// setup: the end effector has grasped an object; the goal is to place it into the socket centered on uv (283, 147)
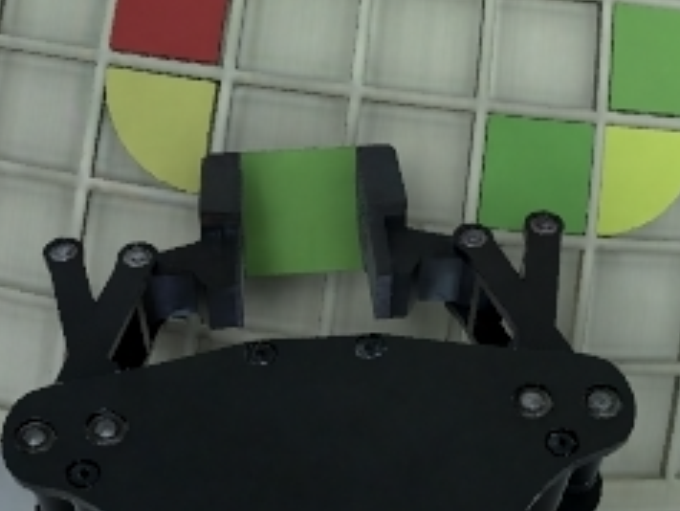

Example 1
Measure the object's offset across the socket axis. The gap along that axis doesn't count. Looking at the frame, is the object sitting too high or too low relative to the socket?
Too low

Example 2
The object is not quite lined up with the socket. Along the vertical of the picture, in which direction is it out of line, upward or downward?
Downward

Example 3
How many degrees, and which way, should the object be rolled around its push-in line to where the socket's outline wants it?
11° clockwise.

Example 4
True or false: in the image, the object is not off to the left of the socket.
True
